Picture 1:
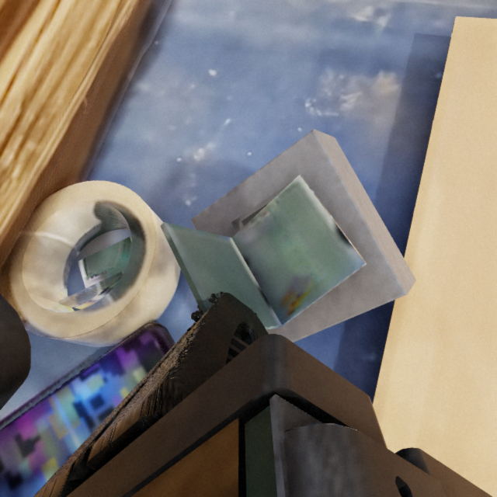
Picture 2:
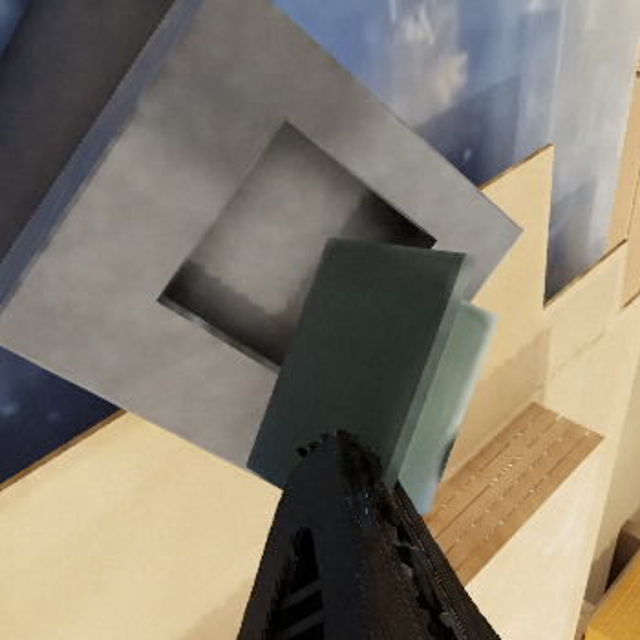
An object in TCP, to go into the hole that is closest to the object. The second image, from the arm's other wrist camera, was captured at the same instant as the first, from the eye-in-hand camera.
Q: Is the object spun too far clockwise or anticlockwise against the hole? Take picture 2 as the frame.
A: anticlockwise
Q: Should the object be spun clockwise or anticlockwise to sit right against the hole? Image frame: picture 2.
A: clockwise
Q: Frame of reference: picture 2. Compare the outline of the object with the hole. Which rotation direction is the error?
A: Counterclockwise
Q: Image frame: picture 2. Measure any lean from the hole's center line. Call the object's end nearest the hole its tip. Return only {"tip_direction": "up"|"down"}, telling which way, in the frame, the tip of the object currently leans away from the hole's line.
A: {"tip_direction": "down"}
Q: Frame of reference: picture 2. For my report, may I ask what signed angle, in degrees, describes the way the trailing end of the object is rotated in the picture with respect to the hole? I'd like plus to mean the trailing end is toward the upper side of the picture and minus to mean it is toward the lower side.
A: +9°
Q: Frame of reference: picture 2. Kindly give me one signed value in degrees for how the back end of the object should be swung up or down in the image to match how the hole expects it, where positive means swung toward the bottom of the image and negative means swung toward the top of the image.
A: +9°
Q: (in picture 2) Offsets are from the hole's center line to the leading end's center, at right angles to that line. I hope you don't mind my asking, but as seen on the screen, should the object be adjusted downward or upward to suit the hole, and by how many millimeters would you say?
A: Upward, 16.3 mm
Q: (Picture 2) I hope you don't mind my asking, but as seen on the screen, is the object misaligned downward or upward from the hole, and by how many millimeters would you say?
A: Downward, 16.3 mm
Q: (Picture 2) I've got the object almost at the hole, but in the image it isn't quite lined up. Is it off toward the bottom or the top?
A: bottom
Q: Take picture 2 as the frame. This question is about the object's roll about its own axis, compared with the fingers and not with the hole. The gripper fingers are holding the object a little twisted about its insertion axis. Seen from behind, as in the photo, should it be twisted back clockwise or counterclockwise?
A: Counterclockwise
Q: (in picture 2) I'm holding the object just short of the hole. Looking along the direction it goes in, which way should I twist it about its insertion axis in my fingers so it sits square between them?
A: Counterclockwise
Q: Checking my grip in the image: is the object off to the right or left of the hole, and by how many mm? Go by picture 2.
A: Right, 5.5 mm
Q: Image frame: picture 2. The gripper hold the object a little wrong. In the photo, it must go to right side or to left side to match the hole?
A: Left side
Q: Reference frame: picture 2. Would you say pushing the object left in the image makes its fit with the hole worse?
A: No
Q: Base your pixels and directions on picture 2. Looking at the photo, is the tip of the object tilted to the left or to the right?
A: To the left.
